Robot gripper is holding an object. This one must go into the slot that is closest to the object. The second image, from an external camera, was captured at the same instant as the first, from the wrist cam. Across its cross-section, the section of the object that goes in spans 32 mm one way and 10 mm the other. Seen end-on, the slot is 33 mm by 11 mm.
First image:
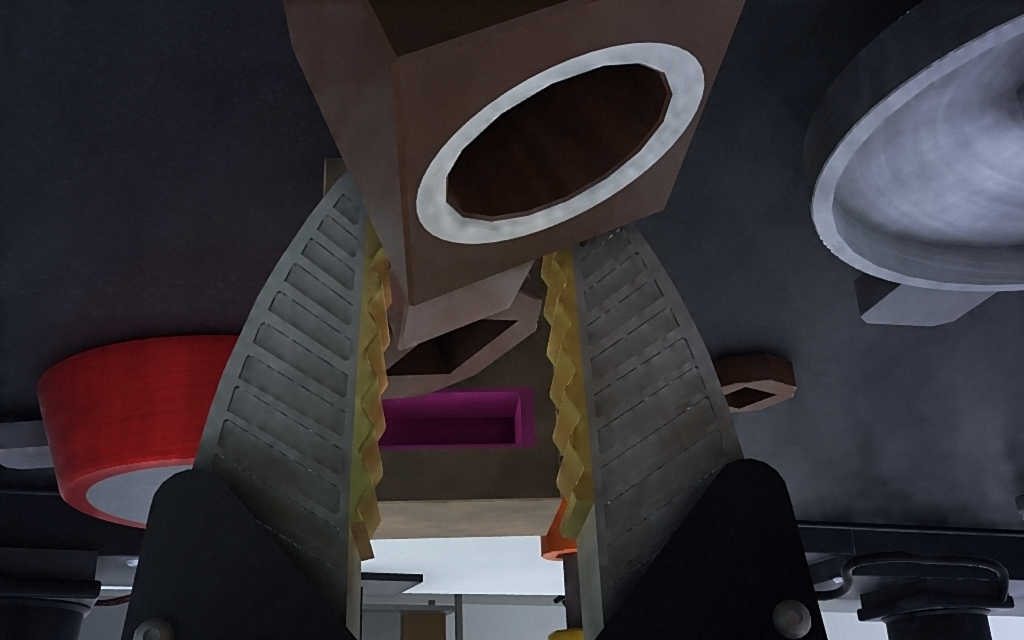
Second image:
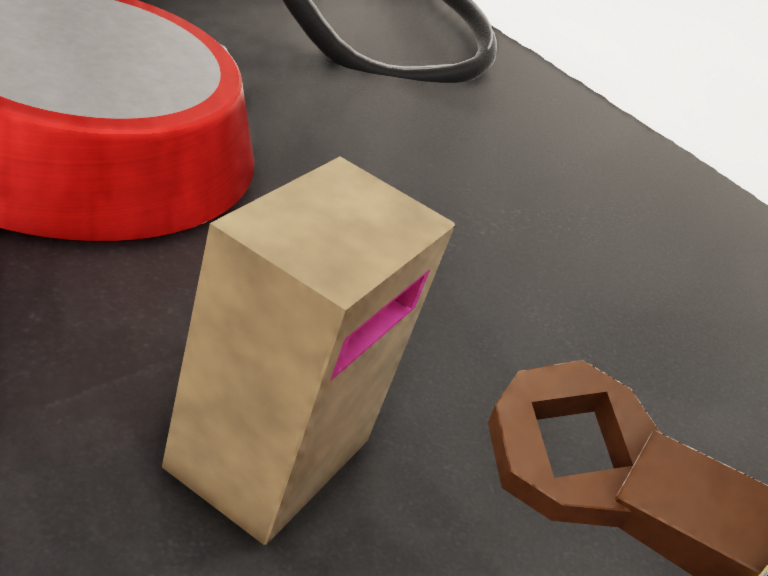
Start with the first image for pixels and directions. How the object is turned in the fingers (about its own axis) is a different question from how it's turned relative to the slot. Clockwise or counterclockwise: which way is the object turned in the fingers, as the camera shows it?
counterclockwise
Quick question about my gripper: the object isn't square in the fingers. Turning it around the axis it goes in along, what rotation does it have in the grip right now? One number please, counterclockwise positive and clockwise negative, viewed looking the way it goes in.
22.5°
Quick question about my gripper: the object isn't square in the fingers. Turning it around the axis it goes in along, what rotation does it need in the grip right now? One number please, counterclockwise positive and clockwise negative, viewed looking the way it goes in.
-22.5°
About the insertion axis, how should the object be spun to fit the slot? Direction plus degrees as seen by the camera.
CW 22.4°
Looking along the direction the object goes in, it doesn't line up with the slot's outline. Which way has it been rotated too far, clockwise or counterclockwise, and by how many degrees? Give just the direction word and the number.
counterclockwise 22.4
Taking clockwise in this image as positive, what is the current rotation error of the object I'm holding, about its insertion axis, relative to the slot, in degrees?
-22.4°
